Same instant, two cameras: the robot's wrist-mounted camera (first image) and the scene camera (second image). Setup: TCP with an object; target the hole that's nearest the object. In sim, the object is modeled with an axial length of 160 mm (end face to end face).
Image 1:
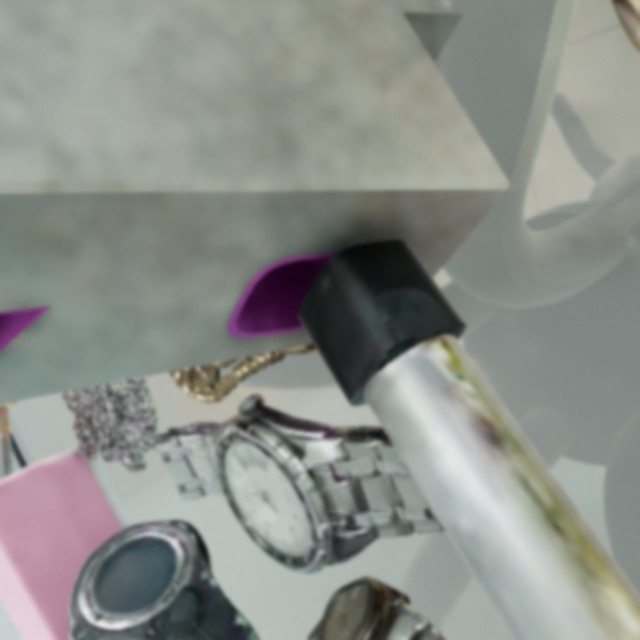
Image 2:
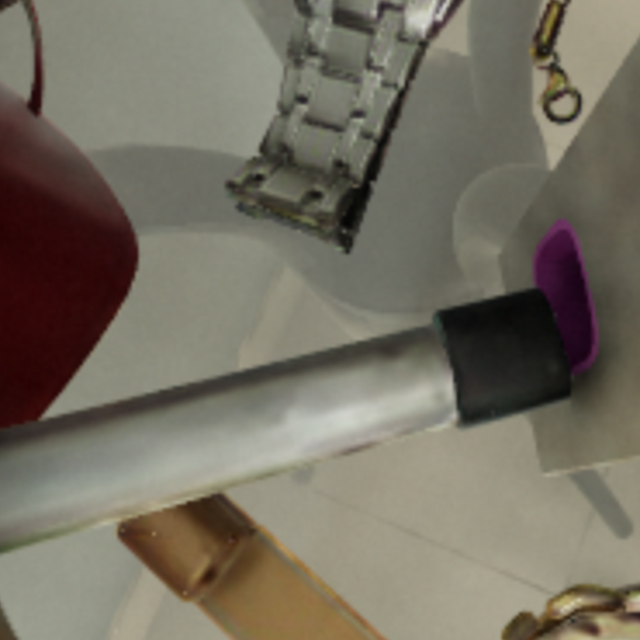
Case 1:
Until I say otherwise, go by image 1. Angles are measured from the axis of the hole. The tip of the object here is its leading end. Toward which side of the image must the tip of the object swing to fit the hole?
Right

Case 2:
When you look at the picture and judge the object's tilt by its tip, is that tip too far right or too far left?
The tip is too far left.

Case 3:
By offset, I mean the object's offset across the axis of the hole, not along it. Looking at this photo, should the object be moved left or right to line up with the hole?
It should be moved left.

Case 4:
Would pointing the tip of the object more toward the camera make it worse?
No

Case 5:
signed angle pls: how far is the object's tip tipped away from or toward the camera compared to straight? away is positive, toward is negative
+2.1°
